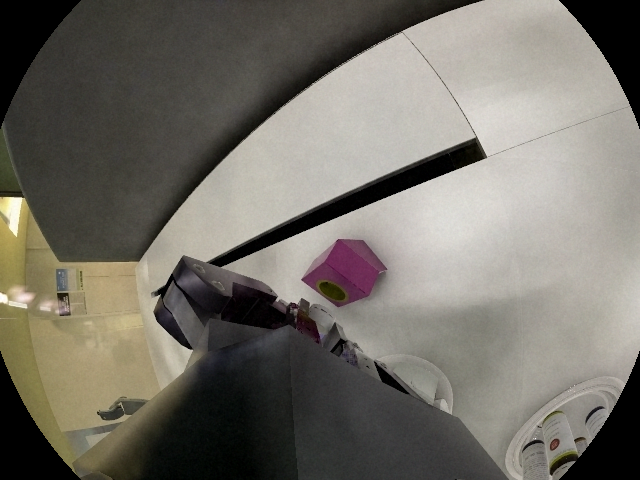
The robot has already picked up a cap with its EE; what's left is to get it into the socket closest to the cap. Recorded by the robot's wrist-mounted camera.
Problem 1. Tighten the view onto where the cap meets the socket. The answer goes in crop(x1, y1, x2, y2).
crop(280, 250, 380, 350)
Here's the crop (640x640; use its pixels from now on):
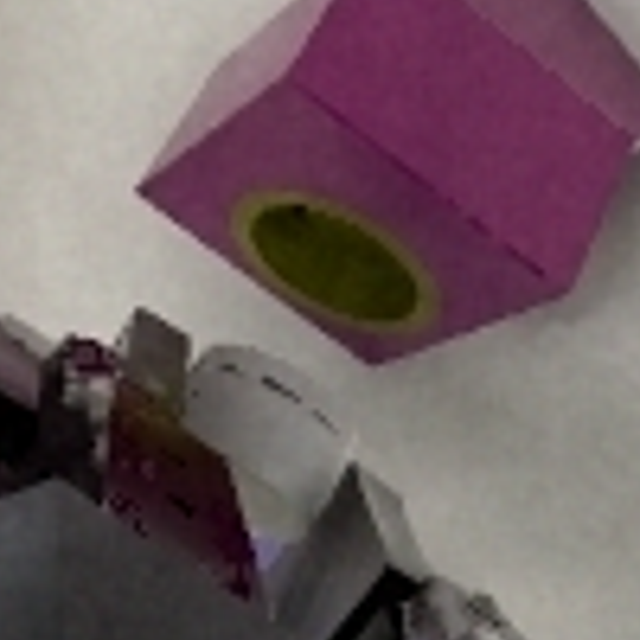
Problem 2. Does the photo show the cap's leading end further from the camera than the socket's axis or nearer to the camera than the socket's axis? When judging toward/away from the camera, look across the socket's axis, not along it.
nearer
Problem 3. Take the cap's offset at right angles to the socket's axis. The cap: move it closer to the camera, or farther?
Farther
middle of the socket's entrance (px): (333, 266)
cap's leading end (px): (276, 397)
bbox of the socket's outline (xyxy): [250, 206, 418, 321]
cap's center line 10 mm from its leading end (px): (236, 466)
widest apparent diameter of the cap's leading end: 178 px
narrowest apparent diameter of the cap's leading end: 70 px
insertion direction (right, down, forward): [0.46, -0.66, 0.59]
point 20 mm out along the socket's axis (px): (259, 396)
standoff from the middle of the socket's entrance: 20.2 mm
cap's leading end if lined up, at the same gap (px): (259, 398)
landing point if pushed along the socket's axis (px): (351, 263)
